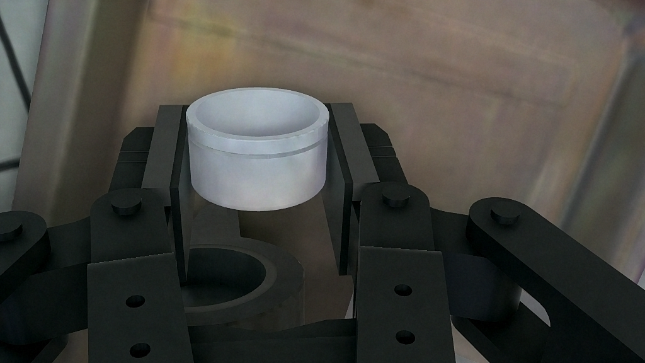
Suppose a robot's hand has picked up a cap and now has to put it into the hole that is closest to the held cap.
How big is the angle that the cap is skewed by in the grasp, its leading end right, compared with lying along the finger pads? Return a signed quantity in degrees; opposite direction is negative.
0
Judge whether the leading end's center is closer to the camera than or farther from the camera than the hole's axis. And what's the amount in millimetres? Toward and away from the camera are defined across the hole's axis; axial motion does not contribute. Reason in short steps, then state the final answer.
Leading end at [258, 180], hole at [197, 274]
Gap along the axis ≈ 21.6 mm
Pushed straight in, it lands at [260, 267]
Its miss has a component of 3.5 px farther from the camera
Scale that way ≈ 1.81 px/mm
Offset = 3.5 / 1.81 = 1.9 mm
Final answer: Farther, 1.9 mm
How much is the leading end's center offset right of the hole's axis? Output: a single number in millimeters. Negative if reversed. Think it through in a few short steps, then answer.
Leading end at [258, 180], hole at [197, 274]
Gap along the axis ≈ 21.6 mm
Pushed straight in, it lands at [260, 267]
Its miss has a component of 63.5 px right
Scale that way ≈ 4.34 px/mm
Offset = 63.5 / 4.34 = 14.6 mm
Final answer: 14.6
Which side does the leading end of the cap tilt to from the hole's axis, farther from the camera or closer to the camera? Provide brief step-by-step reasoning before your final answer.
If it were straight, the cap would be seen about 72° from end-on
It's seen about 63° from end-on
Its tail end leans 72 - 63 = 9° closer to the camera, so its leading end points farther from the camera
Final answer: Farther
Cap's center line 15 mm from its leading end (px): [258, 118]
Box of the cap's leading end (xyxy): [190, 151, 325, 213]
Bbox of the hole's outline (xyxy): [126, 247, 266, 307]
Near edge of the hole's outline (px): [195, 306]
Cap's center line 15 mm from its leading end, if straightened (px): [257, 115]
